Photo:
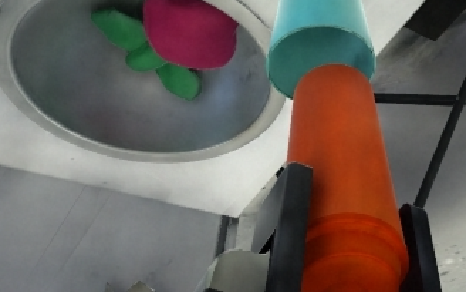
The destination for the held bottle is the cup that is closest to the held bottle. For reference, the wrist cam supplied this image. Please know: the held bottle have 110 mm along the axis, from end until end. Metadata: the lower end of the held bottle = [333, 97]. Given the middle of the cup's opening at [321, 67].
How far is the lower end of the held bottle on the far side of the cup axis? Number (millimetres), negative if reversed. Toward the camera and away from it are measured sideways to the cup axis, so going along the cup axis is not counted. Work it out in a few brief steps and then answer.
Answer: Leading end at [333, 97], cup at [321, 67]
Gap along the axis ≈ 9.5 mm
Pushed straight in, it lands at [332, 81]
Its miss has a component of 14.0 px to the far side
Scale that way ≈ 1.65 px/mm
Offset = 14.0 / 1.65 = 8.5 mm
Answer: +8.5
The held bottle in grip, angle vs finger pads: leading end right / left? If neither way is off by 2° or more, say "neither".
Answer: neither
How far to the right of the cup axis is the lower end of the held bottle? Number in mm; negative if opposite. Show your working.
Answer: Leading end at [333, 97], cup at [321, 67]
Gap along the axis ≈ 9.5 mm
Pushed straight in, it lands at [332, 81]
Its miss has a component of 10.9 px right
Scale that way ≈ 2.32 px/mm
Offset = 10.9 / 2.32 = 4.7 mm
Answer: +4.7
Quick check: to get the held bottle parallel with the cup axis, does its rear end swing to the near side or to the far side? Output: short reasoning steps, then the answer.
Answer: Leading end at [333, 97]
50 mm back along its center line: [338, 179]
If it were straight, that would be at [338, 208]
The difference has a component of 23.7 px to the near side
At about 1.69 px/mm, that's 23.7 / 1.69 = 14.0 mm
Its rear end leans asin(14.0 / 50) = 16° that way, so its leading end points to the far side
Answer: far side
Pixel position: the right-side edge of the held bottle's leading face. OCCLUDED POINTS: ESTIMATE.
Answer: [373, 95]
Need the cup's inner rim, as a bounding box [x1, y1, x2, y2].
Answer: [268, 27, 373, 103]
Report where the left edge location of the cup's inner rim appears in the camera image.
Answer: [268, 70]
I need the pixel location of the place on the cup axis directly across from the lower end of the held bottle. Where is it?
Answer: [321, 84]
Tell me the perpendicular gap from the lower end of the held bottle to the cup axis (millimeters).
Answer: 9.7 mm
